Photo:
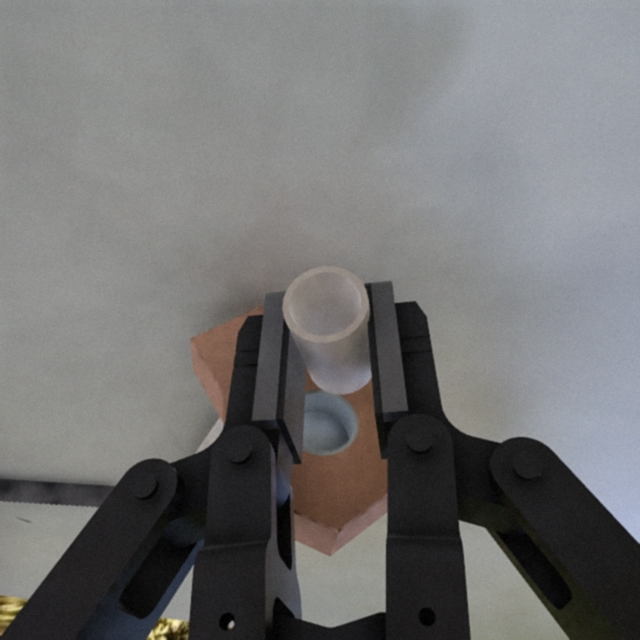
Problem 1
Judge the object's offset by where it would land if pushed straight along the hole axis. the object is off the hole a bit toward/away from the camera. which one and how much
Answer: away, 4.0 mm
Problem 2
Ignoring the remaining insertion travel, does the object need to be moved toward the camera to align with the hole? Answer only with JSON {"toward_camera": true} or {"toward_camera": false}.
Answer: {"toward_camera": true}
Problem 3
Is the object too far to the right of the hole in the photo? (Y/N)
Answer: Y
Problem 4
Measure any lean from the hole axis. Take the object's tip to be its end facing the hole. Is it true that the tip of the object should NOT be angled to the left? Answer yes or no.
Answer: no
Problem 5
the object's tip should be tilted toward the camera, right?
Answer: yes
